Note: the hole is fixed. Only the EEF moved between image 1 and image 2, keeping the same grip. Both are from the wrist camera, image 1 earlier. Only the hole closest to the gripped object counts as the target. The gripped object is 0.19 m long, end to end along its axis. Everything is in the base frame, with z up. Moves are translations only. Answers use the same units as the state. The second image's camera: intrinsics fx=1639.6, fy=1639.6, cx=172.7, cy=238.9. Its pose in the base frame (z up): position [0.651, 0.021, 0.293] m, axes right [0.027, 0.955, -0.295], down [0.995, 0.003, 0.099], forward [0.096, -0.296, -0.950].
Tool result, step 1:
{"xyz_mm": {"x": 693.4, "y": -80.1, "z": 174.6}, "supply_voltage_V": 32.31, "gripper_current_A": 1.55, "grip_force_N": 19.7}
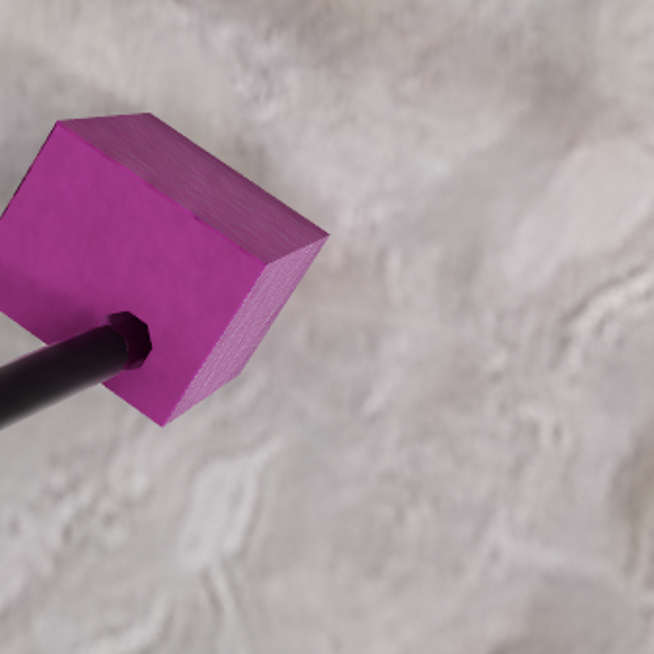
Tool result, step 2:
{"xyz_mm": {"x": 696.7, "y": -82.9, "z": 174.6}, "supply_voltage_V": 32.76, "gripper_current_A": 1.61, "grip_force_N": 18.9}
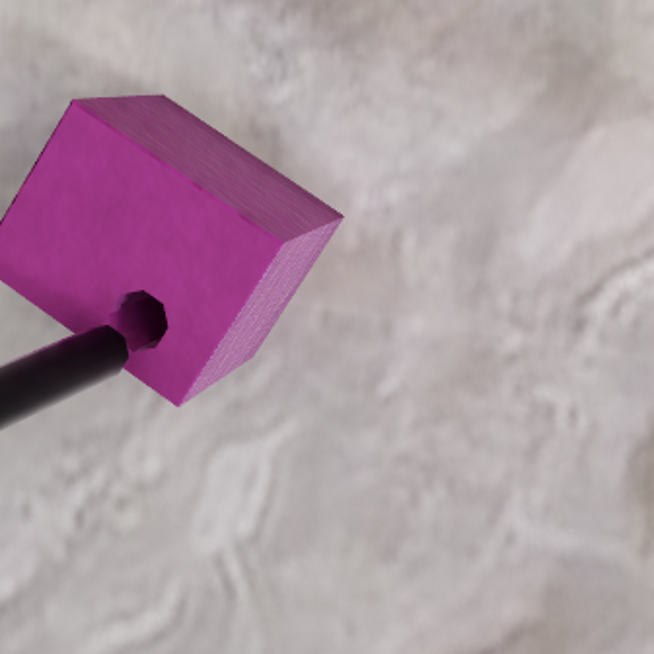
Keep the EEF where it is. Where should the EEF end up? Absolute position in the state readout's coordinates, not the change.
{"x": 696.7, "y": -82.9, "z": 174.6}

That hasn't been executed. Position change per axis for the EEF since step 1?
{"x": 3.3, "y": -2.8, "z": 0.0}
